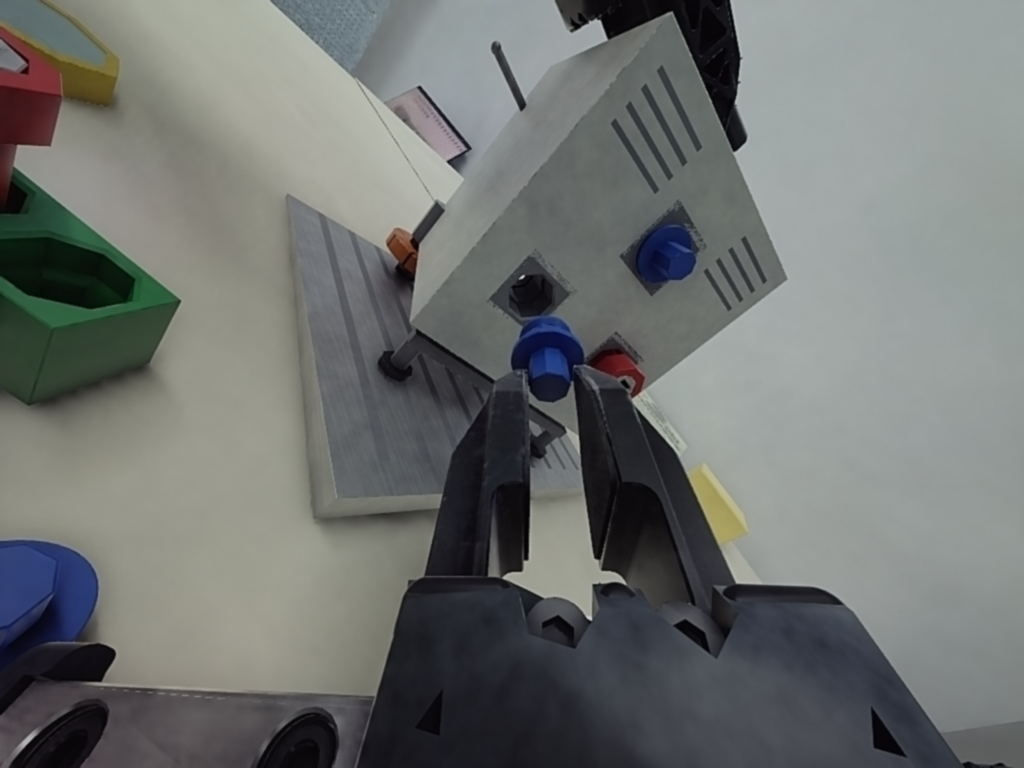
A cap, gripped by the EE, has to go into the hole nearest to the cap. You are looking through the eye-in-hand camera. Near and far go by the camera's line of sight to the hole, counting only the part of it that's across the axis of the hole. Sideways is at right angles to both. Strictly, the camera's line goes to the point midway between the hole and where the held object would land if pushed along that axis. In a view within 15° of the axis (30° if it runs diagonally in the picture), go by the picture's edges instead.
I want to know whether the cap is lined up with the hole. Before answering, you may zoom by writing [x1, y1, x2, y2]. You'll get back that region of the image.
[460, 260, 630, 430]
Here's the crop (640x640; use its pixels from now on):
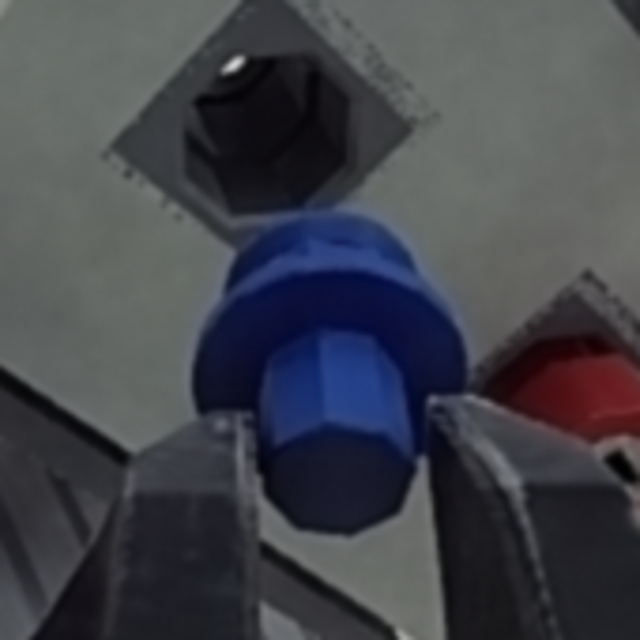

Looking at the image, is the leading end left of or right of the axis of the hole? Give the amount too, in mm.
2.3 mm left

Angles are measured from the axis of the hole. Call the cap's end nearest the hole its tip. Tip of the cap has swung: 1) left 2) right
2

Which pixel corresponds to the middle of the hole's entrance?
(269, 140)

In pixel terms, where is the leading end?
(319, 286)

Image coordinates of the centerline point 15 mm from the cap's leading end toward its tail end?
(329, 382)

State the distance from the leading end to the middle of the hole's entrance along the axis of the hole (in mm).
32.0

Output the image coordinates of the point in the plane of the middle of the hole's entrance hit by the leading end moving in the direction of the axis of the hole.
(248, 144)

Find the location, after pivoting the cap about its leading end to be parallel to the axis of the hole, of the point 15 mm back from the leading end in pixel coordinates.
(364, 376)

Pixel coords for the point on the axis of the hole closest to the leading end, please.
(345, 282)
